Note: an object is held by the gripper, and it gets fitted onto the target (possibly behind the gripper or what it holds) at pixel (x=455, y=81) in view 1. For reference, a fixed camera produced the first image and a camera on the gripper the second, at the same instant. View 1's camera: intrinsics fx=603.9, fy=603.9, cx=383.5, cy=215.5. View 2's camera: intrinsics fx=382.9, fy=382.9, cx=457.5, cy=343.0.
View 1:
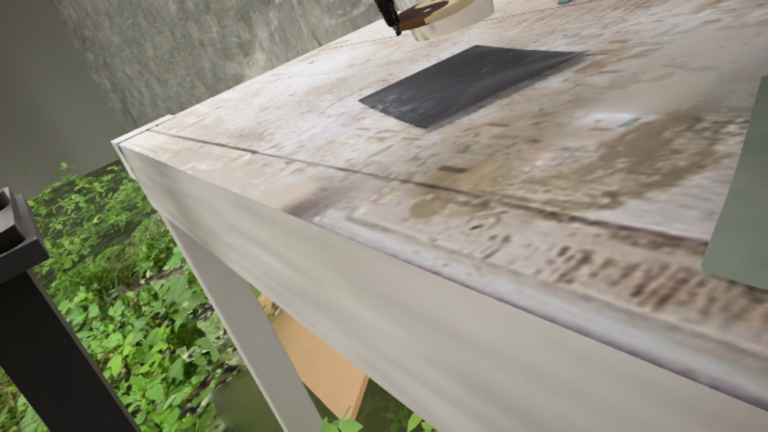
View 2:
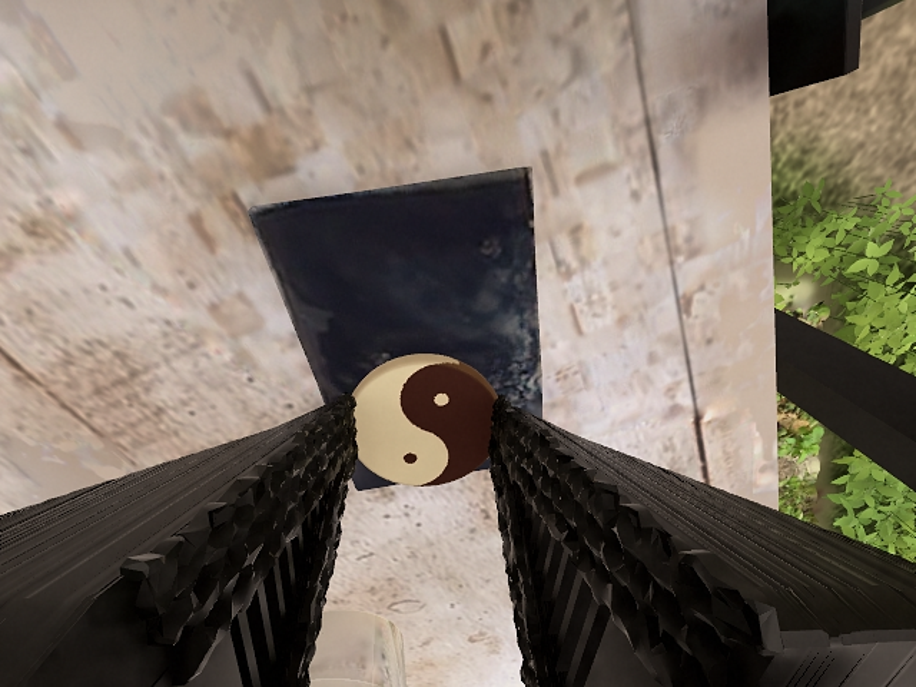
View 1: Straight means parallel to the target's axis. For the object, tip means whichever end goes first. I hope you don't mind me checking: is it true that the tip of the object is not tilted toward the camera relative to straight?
Yes
